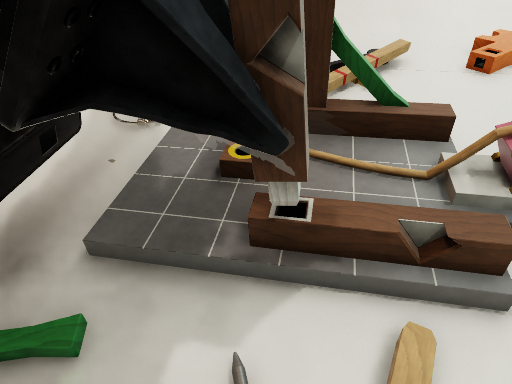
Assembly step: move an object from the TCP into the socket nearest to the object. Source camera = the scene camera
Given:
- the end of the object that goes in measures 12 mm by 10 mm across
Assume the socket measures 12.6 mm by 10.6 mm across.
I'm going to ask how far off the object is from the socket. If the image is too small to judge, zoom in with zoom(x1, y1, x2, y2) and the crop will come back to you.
zoom(220, 150, 340, 270)
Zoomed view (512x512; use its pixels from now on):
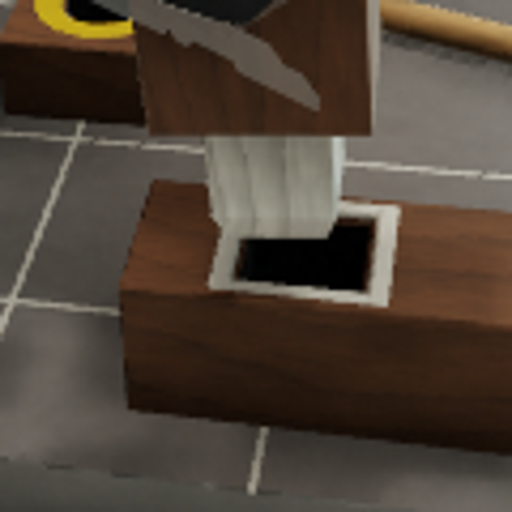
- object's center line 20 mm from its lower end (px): (266, 43)
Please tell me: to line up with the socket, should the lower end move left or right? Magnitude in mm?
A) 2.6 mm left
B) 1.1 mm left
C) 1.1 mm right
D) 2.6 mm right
D
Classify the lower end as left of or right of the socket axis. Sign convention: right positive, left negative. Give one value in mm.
-2.6
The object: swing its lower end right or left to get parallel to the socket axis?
left
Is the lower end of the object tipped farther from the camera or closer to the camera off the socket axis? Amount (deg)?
0°
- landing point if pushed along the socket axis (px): (280, 265)
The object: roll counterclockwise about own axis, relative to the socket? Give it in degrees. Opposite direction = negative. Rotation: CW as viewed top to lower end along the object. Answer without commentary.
2
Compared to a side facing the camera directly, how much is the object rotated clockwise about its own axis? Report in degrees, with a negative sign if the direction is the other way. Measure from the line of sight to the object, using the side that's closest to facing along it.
9
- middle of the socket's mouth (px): (306, 246)
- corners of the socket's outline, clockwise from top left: (250, 206), (376, 217), (365, 289), (233, 276)
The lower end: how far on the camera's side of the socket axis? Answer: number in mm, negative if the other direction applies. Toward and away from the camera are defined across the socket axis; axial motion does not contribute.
3.0
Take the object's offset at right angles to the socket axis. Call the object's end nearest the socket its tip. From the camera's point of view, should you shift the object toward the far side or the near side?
The far side
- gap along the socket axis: 6.9 mm
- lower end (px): (281, 213)
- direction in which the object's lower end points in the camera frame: [0.12, 0.79, 0.61]
